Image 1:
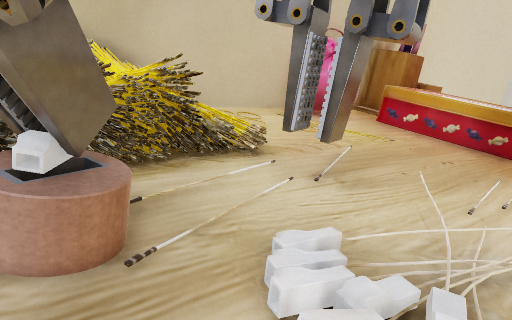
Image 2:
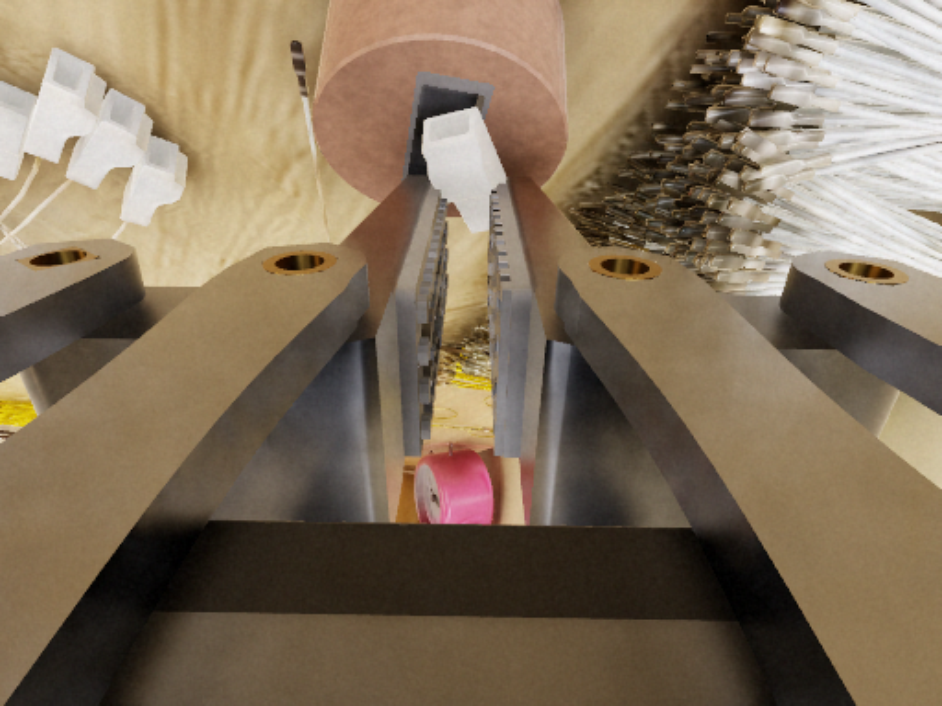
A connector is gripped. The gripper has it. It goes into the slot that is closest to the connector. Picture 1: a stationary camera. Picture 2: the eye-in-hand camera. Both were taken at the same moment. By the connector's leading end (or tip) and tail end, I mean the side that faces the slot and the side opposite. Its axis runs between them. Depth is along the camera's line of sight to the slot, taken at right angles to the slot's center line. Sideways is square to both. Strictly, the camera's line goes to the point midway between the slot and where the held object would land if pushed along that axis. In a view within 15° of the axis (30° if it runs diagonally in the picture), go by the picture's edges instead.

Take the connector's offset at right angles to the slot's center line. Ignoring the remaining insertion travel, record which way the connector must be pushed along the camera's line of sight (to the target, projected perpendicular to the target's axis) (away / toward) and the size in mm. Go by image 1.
Toward, 6.7 mm
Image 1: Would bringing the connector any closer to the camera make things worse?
No
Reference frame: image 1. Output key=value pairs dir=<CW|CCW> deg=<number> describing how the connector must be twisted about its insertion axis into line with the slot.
dir=CW deg=30
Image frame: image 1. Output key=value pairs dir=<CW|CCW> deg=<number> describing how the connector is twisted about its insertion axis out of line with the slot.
dir=CCW deg=30
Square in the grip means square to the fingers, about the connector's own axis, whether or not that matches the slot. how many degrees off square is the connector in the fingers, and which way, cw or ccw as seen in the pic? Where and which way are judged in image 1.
19° ccw
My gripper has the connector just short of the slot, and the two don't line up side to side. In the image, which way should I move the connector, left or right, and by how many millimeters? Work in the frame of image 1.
Right, 2.0 mm
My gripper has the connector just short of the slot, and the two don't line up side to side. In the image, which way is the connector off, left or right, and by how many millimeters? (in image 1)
Left, 2.0 mm
